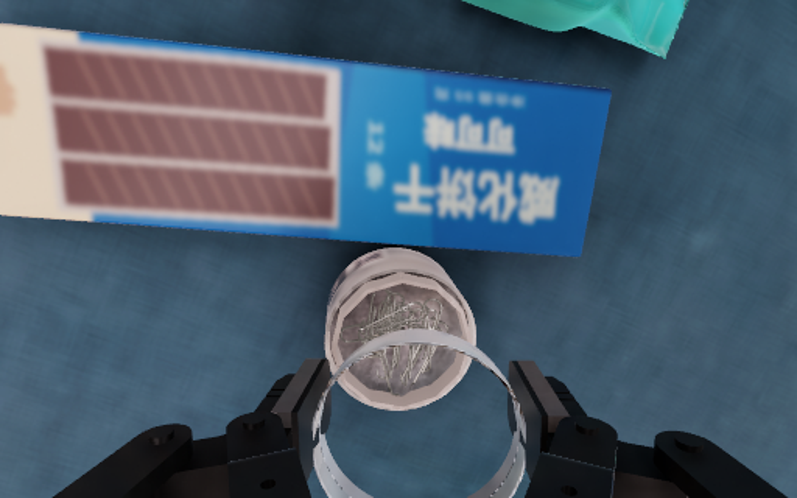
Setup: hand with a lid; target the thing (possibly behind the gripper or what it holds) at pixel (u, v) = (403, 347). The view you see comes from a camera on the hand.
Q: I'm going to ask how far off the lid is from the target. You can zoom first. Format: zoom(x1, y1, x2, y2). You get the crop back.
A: zoom(210, 88, 620, 498)
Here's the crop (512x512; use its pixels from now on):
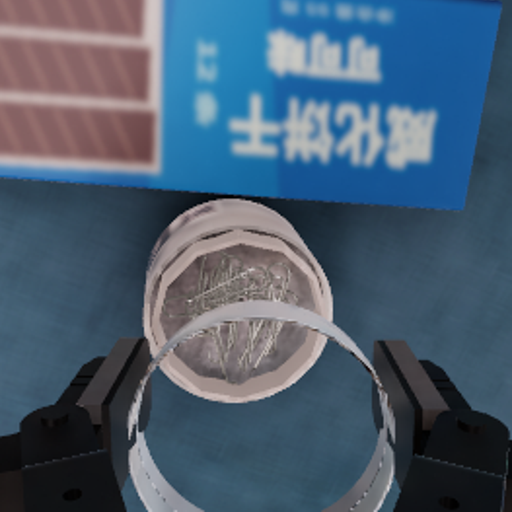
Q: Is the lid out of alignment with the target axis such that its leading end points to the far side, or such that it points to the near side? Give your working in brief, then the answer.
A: If it were straight, the lid would be seen about 34° from end-on
It's seen about 28° from end-on
Its rear end leans 34 - 28 = 6° to the near side, so its leading end points to the far side
Answer: far side
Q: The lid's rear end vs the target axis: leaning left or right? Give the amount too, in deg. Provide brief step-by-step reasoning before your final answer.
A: Leading end at (260,416)
10 mm back along its center line: (260,439)
If it were straight, that would be at (266,442)
The difference has a component of 5.4 px left
At about 4.53 px/mm, that's 5.4 / 4.53 = 1.2 mm
Its rear end leans asin(1.2 / 10) = 7° that way, so its leading end points right
Answer: 7° left
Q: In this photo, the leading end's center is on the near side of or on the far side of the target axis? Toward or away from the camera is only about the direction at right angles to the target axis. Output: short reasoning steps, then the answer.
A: Leading end at (260,416), target at (241,323)
Gap along the axis ≈ 33.1 mm
Pushed straight on, it lands at (243,350)
Its miss has a component of 26.9 px to the far side
Scale that way ≈ 3.16 px/mm
Offset = 26.9 / 3.16 = 8.5 mm
Answer: far side
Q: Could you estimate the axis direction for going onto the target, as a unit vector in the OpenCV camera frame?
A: [-0.11, -0.23, 0.97]
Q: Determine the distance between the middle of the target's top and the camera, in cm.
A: 17.5 cm
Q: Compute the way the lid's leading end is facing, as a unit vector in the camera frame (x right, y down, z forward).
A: [0.04, -0.15, 0.99]
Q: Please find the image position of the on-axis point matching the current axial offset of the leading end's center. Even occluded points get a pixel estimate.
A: (257,383)
